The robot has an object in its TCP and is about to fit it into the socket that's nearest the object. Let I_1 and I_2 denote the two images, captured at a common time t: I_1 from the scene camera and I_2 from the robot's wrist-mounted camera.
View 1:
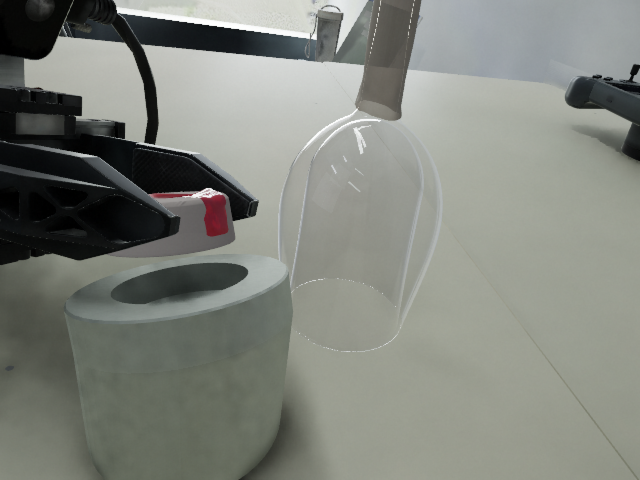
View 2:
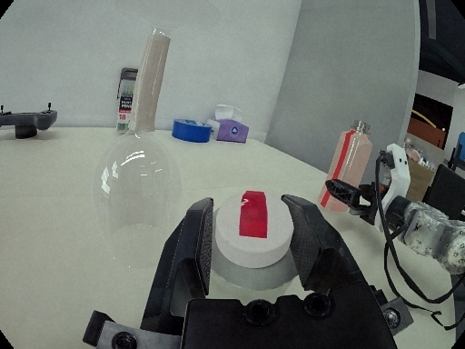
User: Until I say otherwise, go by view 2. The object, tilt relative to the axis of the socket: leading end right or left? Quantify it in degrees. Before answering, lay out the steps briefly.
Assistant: Leading end at [253, 234]
10 mm back along its center line: [255, 222]
If it were straight, that would be at [256, 223]
The difference has a component of 1.2 px left
At about 2.02 px/mm, that's 1.2 / 2.02 = 0.6 mm
Its tail end leans asin(0.6 / 10) = 3° that way, so its leading end points right
Answer: 3 deg right
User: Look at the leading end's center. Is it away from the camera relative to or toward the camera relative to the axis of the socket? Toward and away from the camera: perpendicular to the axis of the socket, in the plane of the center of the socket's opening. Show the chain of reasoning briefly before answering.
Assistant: View 2: leading end at [253, 234], socket at [256, 237]
View 1: leading end at [170, 243], socket at [181, 280]
Let g be the gap along the axis, d the offset away from view 2's camera, and s the offset to the right in view 2
s ≈ -2.1 mm
In view 2 it looks 1.2 mm out along the axis: 0.55 g + 0.83 d + 0.01 s = 1.2
In view 1 it looks 12.0 mm out along the axis: 0.97 g - 0.21 d - 0.14 s = 12.0
Solving: g = 10.8 mm, d = -5.7 mm
Answer: toward
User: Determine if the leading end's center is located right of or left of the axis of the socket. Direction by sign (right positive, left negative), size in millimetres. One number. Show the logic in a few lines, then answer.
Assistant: Leading end at [253, 234], socket at [256, 237]
Gap along the axis ≈ 10.8 mm
Pushed straight in, it lands at [251, 244]
Its miss has a component of 3.6 px left
Scale that way ≈ 1.71 px/mm
Offset = 3.6 / 1.71 = 2.1 mm
Answer: -2.1
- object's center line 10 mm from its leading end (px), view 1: [167, 212]
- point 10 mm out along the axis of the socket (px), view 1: [176, 249]
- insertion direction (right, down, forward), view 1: [0.10, 0.97, 0.21]
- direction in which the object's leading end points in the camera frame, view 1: [0.04, 0.98, 0.18]
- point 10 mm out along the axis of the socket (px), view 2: [259, 227]
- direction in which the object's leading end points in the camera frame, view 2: [0.01, 0.80, 0.60]
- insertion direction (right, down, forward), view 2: [-0.04, 0.77, 0.63]
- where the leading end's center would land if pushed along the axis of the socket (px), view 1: [176, 276]
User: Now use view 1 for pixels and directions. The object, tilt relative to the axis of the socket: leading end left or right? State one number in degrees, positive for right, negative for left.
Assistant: -3
